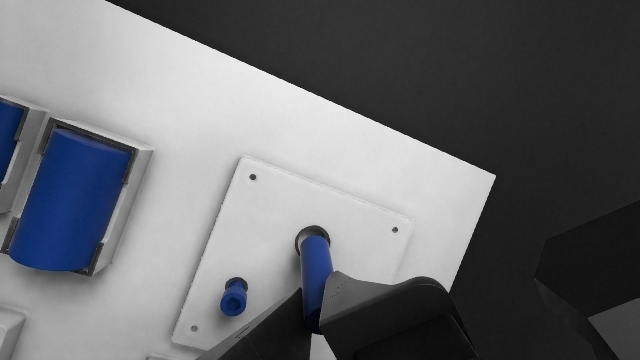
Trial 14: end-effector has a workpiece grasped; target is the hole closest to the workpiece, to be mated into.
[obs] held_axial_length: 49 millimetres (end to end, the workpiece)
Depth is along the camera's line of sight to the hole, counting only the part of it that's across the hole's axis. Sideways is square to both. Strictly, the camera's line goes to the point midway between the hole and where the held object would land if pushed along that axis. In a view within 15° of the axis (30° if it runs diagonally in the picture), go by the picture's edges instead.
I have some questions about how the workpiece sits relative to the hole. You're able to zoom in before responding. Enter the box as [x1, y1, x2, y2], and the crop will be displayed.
[280, 210, 400, 330]
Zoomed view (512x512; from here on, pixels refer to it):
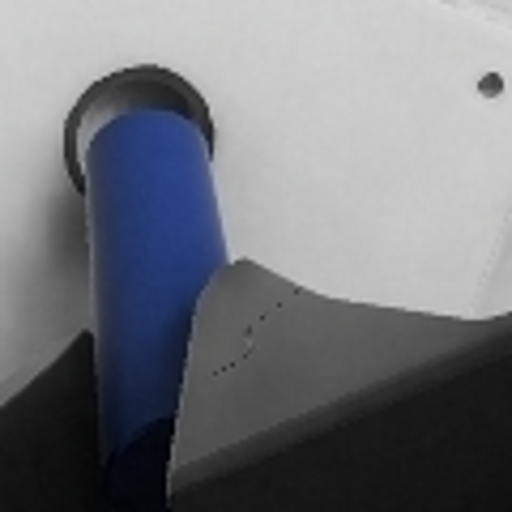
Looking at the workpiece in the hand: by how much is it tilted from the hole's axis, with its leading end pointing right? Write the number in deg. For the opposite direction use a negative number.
13
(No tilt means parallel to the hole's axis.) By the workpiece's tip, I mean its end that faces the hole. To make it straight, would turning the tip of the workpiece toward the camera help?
No
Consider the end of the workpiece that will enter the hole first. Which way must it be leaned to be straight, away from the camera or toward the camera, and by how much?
Away from the camera, 16°
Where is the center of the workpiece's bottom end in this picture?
(146, 158)
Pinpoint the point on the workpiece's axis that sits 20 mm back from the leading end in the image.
(160, 265)
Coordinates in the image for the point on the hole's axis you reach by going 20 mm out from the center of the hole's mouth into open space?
(165, 190)
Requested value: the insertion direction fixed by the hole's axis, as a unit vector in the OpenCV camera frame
[-0.18, -0.09, 0.98]
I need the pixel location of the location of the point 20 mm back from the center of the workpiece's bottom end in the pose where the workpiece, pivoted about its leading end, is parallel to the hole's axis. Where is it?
(174, 212)
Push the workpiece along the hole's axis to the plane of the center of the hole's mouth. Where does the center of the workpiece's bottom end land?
(137, 140)
